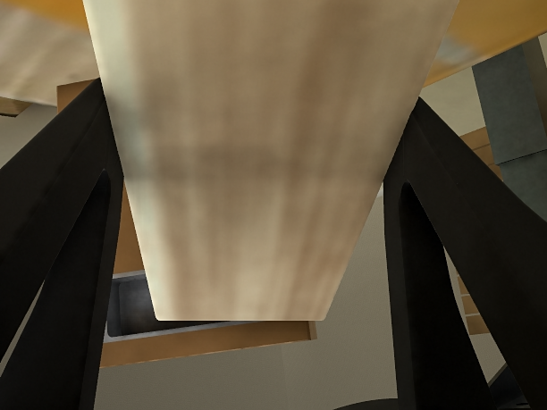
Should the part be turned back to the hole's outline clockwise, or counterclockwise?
counterclockwise

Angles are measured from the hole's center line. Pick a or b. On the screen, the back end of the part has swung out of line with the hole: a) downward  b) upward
b

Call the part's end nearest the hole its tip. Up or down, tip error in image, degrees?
Down 21°

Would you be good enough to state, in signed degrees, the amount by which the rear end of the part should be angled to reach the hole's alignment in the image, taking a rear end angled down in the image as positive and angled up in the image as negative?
+21°

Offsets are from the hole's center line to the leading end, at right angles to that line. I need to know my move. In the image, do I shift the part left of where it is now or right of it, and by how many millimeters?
Left of it, 20.0 mm

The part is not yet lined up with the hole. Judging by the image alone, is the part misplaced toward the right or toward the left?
Toward the right

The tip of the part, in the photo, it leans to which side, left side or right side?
left

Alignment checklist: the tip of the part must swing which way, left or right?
right

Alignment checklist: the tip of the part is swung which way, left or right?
left

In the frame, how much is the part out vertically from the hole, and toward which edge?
1.4 mm, toward the bottom edge

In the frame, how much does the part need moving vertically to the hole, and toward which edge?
1.4 mm, toward the top edge

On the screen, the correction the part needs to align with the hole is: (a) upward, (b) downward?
(a) upward
